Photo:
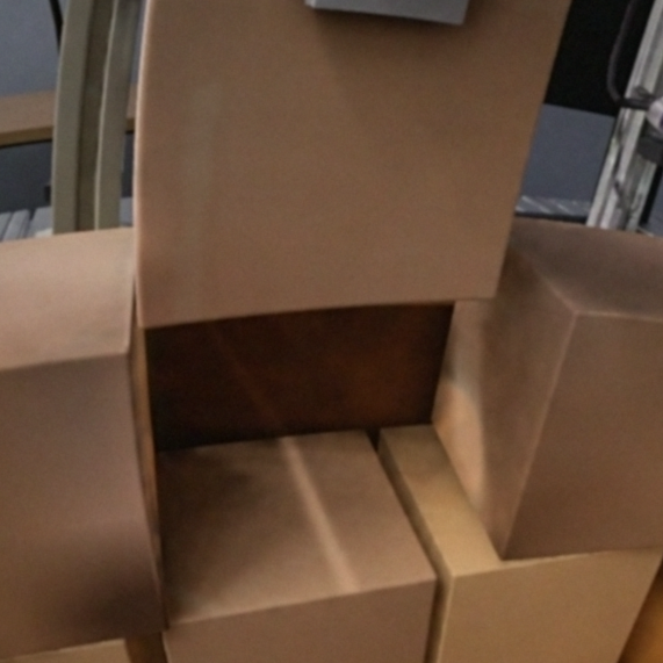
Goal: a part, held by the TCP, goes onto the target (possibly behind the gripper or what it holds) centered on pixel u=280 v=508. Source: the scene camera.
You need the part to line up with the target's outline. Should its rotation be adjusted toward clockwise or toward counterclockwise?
It should be adjusted toward clockwise.
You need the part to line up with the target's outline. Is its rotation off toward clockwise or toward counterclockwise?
It's off toward counterclockwise.
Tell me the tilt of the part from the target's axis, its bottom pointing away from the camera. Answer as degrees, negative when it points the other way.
1
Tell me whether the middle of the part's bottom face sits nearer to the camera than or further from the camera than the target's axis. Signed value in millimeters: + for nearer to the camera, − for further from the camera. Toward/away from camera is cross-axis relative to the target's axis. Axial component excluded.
0.1
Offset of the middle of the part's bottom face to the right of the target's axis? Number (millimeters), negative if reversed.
-0.2
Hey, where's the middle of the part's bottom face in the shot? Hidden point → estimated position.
(289, 245)
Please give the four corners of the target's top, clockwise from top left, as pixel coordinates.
(152, 450), (365, 427), (440, 577), (168, 624)
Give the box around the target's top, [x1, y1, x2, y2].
[152, 427, 440, 624]
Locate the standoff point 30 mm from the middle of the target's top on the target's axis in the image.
(281, 386)
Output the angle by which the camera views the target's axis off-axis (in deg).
51°
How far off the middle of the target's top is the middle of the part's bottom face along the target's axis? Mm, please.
58.5 mm
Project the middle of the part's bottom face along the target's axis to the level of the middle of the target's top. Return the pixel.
(279, 508)
